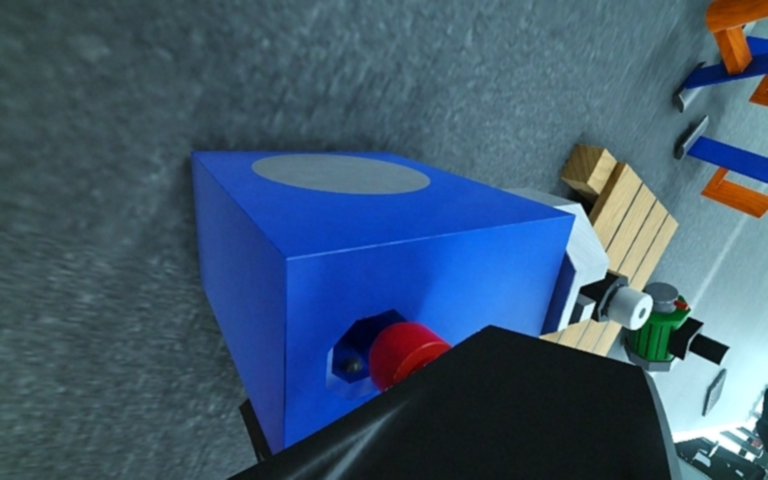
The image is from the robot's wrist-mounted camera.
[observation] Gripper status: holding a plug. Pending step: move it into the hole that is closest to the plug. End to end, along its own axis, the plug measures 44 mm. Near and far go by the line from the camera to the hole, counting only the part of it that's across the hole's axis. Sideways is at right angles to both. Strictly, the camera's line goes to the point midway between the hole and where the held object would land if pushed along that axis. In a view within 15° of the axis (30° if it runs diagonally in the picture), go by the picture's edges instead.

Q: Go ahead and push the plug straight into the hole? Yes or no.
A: No. Swing the plug's tail end 6 deg away from the viewer, pivoting on its leading end. Shift the plug 4.6 mm to the left and 1.4 mm away from the viewer. Then slide it straight in.
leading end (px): (393, 348)
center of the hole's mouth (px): (371, 355)
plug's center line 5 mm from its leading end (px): (406, 360)
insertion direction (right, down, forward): [-0.55, -0.35, 0.76]
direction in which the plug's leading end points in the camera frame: [-0.49, -0.28, 0.83]
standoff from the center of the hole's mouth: 4.1 mm
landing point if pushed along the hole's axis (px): (383, 337)
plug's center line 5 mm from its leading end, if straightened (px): (407, 361)
